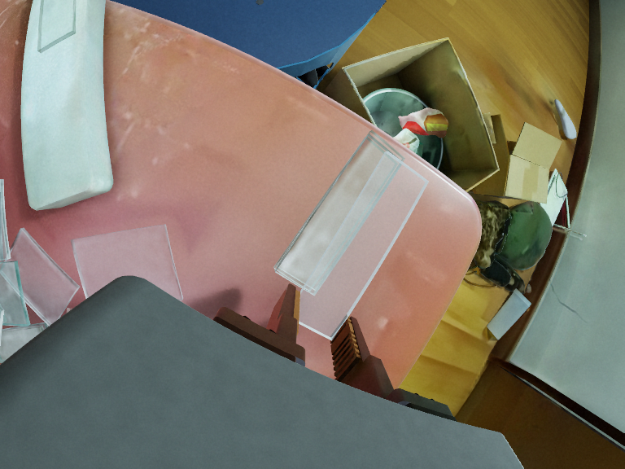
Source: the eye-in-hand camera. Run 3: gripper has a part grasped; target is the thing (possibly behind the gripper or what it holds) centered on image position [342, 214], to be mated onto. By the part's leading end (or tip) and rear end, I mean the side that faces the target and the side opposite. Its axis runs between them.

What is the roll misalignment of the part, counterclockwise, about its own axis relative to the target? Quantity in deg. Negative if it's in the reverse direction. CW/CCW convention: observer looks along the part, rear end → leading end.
3
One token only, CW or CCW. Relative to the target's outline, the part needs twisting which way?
CW
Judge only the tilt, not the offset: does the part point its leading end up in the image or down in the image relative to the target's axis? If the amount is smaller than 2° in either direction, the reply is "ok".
ok
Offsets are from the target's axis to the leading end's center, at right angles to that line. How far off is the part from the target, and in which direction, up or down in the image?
12.7 mm down
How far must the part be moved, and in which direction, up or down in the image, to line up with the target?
12.7 mm up
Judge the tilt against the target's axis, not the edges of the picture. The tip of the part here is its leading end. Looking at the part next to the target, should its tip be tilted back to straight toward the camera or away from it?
Its tip should be tilted back toward the camera.
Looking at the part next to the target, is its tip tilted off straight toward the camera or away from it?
Its tip is tilted off away from the camera.
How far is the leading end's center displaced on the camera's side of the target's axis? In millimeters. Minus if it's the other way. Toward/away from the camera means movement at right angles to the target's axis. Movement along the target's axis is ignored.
-8.6
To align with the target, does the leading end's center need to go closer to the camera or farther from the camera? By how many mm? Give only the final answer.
8.6 mm closer
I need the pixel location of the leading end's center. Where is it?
(359, 246)
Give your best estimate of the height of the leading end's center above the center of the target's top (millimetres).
15.5
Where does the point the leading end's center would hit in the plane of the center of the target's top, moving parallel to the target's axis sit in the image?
(348, 241)
